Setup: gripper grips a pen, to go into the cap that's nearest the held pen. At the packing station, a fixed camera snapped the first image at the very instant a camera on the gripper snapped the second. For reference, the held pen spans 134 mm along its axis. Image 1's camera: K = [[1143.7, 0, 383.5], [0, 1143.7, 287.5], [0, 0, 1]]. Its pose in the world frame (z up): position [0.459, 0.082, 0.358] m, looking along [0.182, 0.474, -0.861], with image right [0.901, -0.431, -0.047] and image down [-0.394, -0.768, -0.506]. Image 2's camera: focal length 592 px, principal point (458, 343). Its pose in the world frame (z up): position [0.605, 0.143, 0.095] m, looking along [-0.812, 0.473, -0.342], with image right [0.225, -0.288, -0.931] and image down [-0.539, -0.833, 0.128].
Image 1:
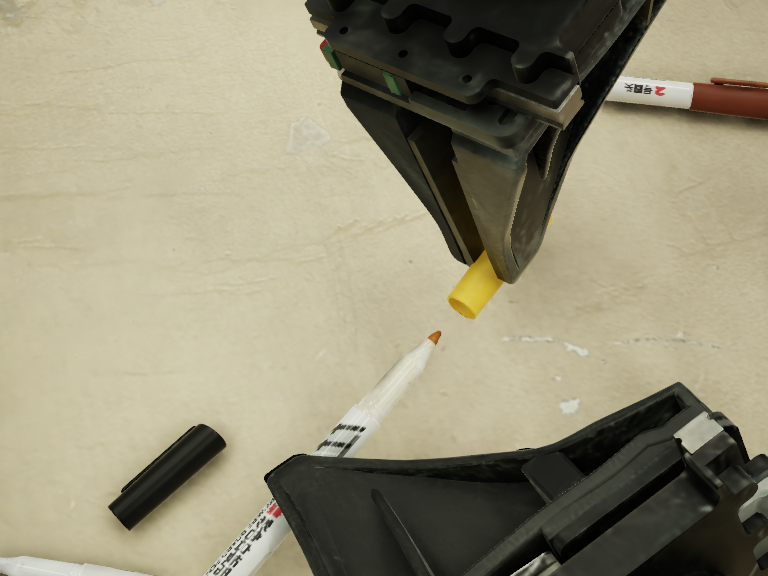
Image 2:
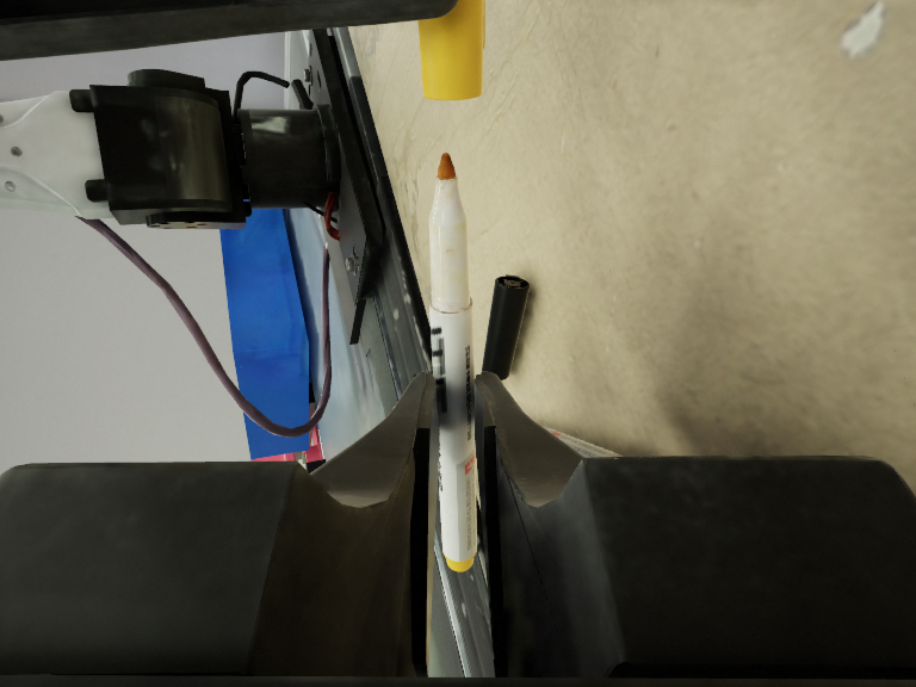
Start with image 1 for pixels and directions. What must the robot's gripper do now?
Tilt the pen's back end 3° to the right, pivoting on its leading end. Move the pen 1.7 mm further from the camera. Then slide it straight in.
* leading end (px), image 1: (440, 331)
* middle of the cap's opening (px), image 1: (461, 308)
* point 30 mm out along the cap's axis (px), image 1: (402, 384)
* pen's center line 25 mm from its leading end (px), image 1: (386, 393)
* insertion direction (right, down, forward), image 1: [0.60, -0.75, 0.28]
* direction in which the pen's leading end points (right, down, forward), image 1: [0.65, -0.72, 0.25]
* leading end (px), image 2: (445, 153)
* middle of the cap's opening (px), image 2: (452, 94)
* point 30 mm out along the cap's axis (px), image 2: (458, 247)
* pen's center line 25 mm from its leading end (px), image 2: (449, 267)
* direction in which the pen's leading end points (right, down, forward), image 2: [-0.02, -0.80, -0.60]
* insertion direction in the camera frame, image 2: [-0.03, -0.84, -0.54]
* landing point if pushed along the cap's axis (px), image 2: (443, 95)
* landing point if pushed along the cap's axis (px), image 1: (460, 305)
